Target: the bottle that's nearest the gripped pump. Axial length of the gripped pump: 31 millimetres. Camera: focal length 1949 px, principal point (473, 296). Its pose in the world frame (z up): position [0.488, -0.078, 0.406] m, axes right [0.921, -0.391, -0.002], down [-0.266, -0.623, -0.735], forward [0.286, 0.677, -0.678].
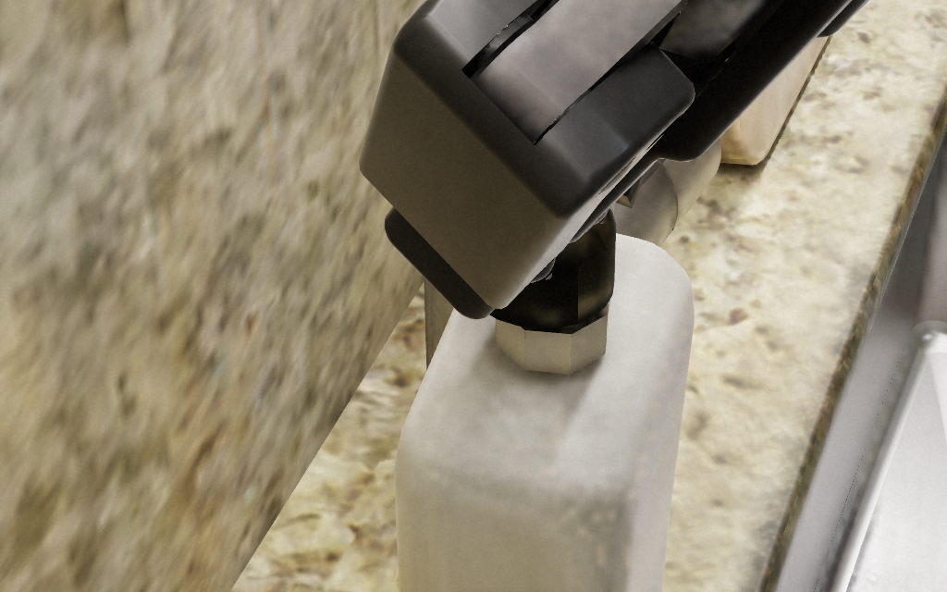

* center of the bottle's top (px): (553, 293)
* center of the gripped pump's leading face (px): (536, 280)
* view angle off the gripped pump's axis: 49 degrees
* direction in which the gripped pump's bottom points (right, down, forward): [0.02, 0.75, 0.66]
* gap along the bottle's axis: 2.0 mm
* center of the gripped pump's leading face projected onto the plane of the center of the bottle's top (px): (536, 289)
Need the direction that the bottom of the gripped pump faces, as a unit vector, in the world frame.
[0.01, -0.03, -1.00]
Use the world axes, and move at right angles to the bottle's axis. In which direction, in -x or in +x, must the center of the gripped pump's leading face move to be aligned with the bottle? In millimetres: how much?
+x, 2.2 mm
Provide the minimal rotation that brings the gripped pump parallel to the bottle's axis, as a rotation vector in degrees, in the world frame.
[2, 0, 0]
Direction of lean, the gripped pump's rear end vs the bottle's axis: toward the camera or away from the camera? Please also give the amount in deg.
away, 1 degree
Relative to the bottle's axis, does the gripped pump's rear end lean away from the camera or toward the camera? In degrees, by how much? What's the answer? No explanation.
away, 1 degree
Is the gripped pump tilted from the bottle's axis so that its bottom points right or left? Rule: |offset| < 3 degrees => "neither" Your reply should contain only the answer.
neither
